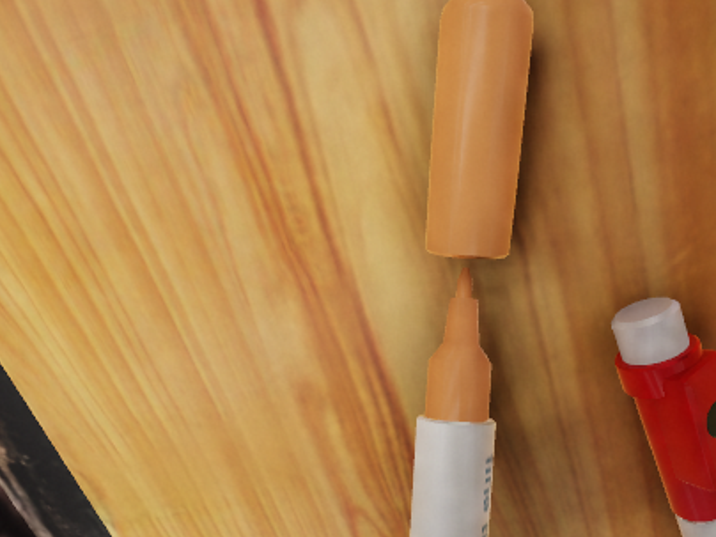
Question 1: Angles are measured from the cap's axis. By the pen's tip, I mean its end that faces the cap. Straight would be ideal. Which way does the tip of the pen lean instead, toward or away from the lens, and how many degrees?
Away from the lens, 19°
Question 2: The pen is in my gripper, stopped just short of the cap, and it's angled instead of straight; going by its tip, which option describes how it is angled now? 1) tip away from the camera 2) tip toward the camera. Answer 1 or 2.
1
